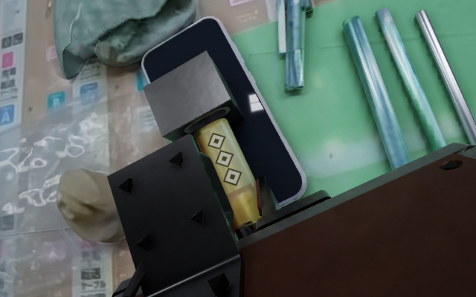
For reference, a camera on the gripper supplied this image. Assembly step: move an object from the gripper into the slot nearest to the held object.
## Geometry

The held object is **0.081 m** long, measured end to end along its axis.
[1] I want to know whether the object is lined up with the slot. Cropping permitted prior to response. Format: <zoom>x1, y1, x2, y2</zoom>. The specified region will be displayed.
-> <zoom>100, 60, 310, 270</zoom>
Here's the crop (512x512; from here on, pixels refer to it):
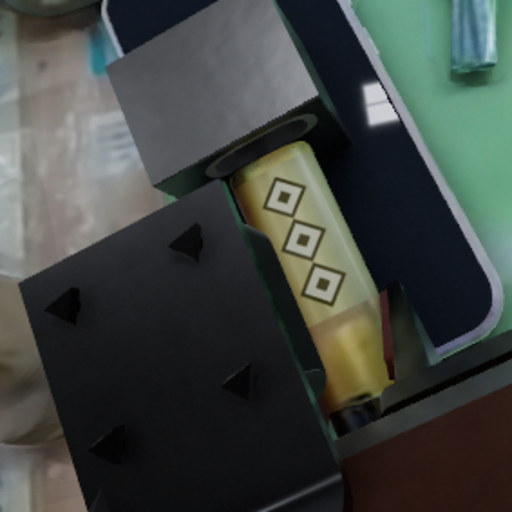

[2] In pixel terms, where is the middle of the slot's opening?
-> [261, 146]

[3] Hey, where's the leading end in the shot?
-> [267, 159]

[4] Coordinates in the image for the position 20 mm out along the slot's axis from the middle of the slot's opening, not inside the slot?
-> [291, 212]

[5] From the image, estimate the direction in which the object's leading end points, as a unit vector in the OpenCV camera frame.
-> [-0.41, -0.88, 0.24]

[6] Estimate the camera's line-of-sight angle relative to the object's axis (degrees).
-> 69°

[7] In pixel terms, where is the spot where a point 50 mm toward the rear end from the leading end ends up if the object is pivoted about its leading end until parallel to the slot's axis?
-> [345, 328]

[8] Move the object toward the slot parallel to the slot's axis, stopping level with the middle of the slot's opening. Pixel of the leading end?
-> [265, 154]

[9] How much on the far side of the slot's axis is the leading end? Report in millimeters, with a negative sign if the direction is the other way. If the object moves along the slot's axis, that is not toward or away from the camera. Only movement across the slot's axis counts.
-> 6

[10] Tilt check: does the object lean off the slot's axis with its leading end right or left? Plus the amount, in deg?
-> Right, 1°

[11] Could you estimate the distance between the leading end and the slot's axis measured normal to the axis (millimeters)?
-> 6 mm
